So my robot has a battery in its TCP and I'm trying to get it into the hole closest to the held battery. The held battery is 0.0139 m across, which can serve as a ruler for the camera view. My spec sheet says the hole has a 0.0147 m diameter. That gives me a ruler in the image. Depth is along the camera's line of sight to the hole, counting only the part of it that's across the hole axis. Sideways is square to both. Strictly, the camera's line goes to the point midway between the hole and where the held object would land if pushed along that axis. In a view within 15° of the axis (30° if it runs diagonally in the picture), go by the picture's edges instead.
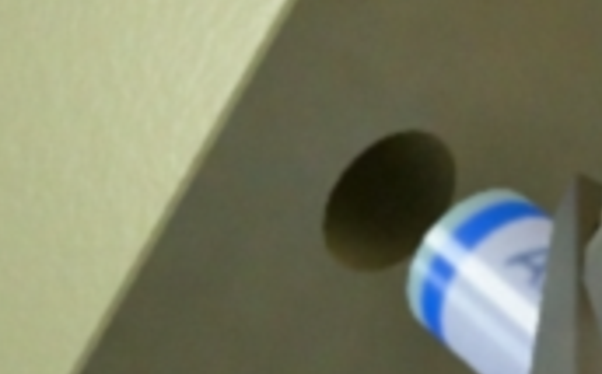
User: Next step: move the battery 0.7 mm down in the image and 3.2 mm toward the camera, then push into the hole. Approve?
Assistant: Not yet. That move goes the wrong way. Move the battery 0.7 mm down in the image and 3.2 mm away from the camera. Then push it straight in.
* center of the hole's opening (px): [390, 202]
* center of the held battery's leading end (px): [470, 257]
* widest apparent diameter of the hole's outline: 161 px
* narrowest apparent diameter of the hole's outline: 109 px
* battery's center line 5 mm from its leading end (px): [505, 286]
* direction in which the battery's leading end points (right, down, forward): [-0.61, -0.46, 0.65]
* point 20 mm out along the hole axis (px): [522, 311]
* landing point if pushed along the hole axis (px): [377, 181]
